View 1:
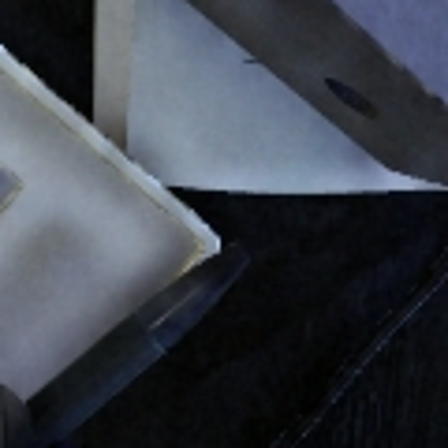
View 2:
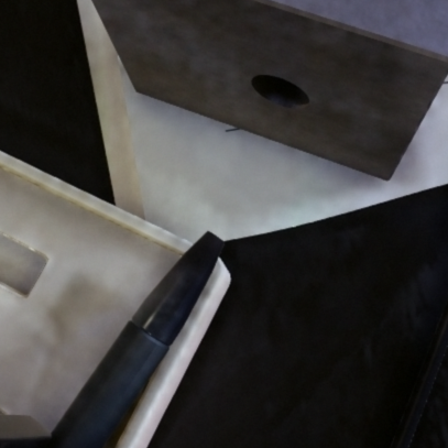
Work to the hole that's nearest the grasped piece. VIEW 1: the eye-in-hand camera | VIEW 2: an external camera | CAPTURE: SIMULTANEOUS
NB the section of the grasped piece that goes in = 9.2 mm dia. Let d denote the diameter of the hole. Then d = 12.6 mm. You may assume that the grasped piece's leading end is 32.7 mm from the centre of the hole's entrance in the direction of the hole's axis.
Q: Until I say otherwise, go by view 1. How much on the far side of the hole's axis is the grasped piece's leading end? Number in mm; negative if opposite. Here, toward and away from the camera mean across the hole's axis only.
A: -1.7
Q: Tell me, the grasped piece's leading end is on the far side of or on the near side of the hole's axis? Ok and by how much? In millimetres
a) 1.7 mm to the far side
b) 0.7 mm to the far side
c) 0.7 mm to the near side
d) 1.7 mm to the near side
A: d
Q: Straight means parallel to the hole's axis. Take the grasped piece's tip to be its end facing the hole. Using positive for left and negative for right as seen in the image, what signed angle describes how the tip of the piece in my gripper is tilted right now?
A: -13.0°
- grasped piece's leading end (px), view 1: (244, 250)
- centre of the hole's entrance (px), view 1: (353, 100)
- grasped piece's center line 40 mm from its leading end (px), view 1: (69, 398)
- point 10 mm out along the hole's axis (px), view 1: (319, 145)
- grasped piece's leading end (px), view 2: (216, 236)
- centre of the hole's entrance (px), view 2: (280, 92)
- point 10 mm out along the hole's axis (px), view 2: (262, 135)
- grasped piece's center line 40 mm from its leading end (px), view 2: (90, 419)
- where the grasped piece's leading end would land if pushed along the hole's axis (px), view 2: (278, 88)
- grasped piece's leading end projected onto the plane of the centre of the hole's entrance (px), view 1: (356, 99)
